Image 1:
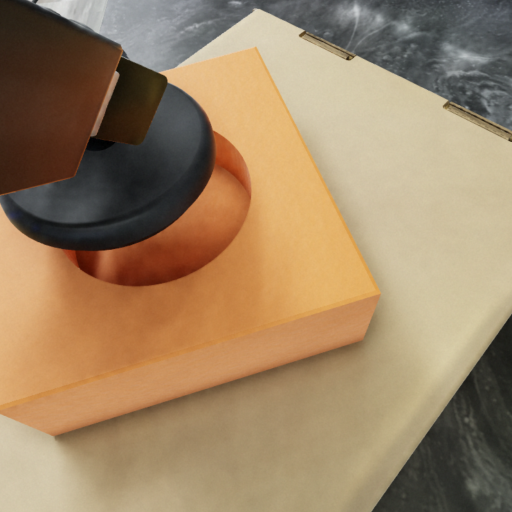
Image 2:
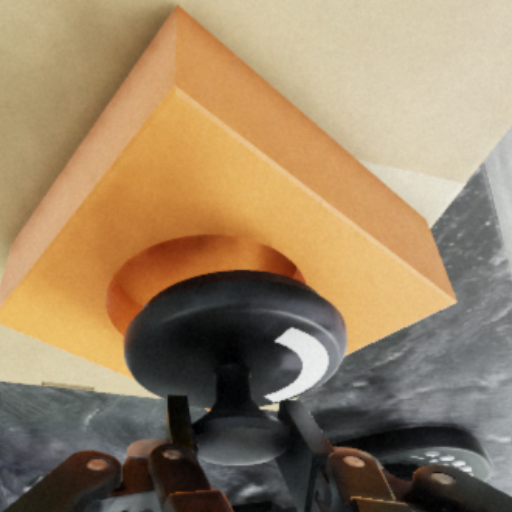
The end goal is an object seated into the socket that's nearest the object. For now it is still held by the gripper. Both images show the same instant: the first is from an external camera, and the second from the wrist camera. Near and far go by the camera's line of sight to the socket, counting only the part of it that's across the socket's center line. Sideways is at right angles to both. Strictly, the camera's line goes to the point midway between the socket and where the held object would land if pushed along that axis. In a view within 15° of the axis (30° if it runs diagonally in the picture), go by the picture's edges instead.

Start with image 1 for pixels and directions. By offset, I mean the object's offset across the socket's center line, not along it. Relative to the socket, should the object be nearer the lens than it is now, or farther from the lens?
Nearer
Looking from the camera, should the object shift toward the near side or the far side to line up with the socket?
Near side
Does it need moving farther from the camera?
No.
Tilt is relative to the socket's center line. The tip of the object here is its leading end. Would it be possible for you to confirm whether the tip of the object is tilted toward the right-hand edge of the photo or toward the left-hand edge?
It is tilted toward the left-hand edge.
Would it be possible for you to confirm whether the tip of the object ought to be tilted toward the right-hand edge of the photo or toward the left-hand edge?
It ought to be tilted toward the right-hand edge.
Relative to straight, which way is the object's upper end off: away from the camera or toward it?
Its upper end is off away from the camera.
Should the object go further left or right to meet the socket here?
right
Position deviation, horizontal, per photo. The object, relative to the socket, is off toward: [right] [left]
Left
